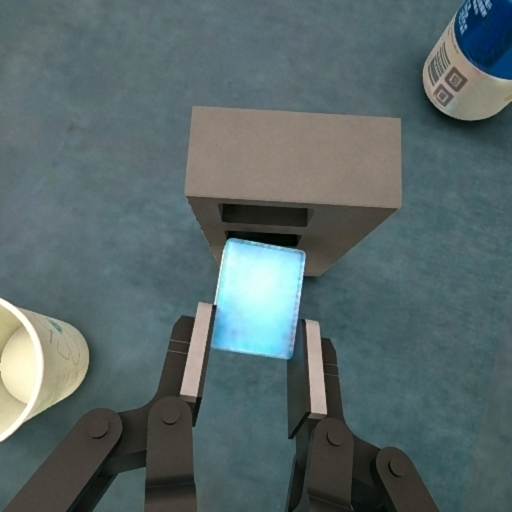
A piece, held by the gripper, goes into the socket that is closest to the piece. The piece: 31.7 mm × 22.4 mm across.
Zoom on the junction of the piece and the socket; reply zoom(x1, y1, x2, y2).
zoom(170, 190, 360, 380)
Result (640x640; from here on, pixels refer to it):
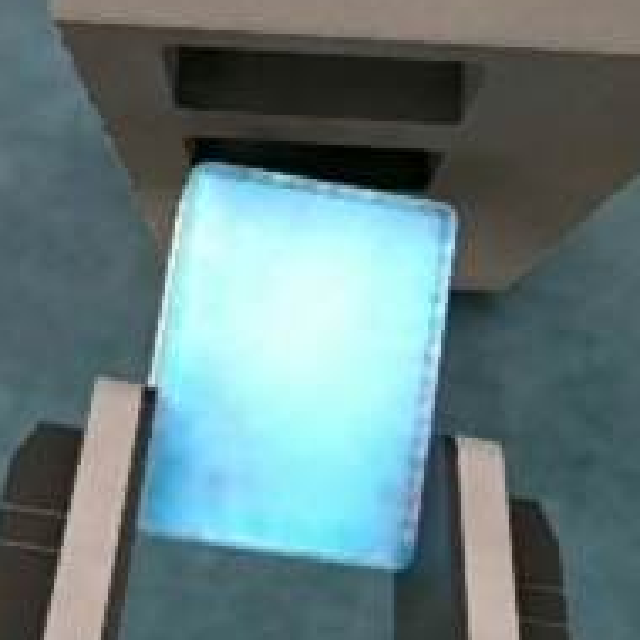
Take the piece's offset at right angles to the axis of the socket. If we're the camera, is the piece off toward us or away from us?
toward us
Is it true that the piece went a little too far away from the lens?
No
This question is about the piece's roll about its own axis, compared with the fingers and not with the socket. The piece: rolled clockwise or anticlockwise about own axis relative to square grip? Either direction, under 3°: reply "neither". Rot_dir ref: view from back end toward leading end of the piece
neither
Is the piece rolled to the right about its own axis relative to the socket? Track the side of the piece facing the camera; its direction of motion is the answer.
Yes
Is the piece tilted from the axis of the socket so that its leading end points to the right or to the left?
Right
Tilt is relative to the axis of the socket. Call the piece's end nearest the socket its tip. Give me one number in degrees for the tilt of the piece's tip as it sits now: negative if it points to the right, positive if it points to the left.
-5.2°
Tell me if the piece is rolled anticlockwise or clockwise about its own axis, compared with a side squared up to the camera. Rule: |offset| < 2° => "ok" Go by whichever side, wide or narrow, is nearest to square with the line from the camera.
Clockwise
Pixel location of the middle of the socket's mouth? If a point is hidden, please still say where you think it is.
[311, 165]
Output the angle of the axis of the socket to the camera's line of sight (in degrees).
76.6
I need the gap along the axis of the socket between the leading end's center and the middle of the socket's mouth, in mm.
6.1
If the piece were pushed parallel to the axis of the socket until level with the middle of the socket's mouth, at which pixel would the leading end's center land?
[316, 149]
